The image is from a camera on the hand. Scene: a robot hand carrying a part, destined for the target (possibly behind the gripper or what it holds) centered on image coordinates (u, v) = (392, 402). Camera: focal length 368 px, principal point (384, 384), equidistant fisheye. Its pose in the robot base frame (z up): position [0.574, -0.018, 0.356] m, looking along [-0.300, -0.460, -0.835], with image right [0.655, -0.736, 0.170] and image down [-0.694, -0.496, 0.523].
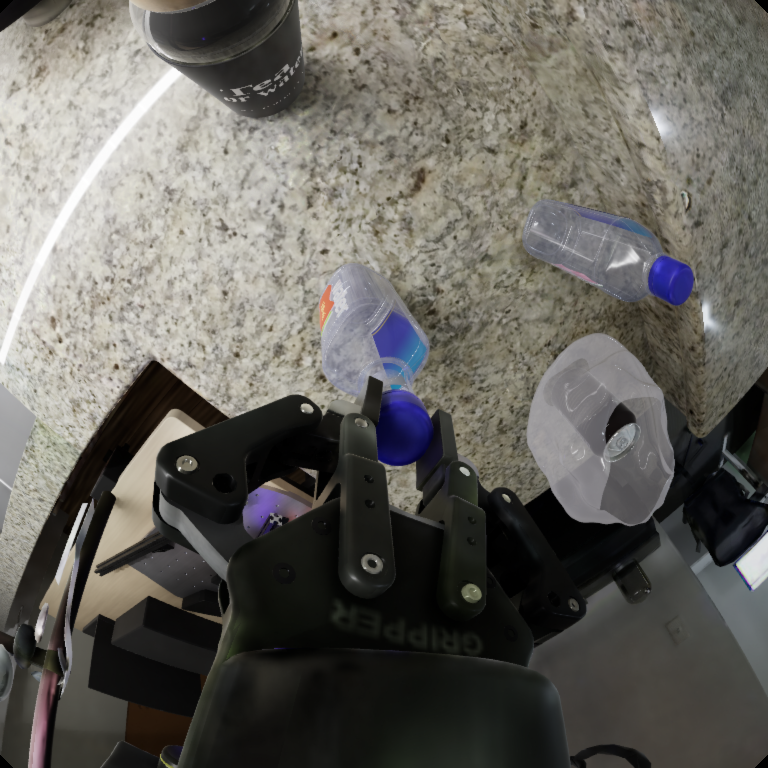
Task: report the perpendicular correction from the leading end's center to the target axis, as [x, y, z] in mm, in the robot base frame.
[-1.1, -3.8, 0.0]

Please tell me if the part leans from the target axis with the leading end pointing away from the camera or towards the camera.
Away

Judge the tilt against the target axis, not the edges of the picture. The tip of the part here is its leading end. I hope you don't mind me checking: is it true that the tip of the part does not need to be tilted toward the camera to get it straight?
No

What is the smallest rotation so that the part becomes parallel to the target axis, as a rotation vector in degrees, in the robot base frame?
[17, -9, 0]

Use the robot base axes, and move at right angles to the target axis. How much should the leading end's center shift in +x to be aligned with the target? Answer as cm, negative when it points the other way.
-0.11

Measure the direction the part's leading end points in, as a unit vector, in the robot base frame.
[-0.16, -0.29, -0.94]

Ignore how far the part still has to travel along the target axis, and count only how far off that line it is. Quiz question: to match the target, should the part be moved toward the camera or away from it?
Away from it

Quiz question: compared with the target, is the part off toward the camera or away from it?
Toward it

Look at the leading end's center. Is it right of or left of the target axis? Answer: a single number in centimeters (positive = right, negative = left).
-0.12

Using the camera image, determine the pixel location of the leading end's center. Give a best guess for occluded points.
(395, 420)

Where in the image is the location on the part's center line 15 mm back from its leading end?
(398, 431)

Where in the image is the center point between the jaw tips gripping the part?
(401, 411)

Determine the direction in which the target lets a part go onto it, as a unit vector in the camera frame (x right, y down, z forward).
[-0.17, -0.52, 0.84]

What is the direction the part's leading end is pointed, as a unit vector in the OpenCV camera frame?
[-0.06, -0.24, 0.97]

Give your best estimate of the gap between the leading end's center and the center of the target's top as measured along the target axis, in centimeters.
1.99 cm

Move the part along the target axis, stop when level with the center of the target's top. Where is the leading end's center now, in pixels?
(388, 397)

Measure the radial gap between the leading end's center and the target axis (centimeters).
0.39 cm
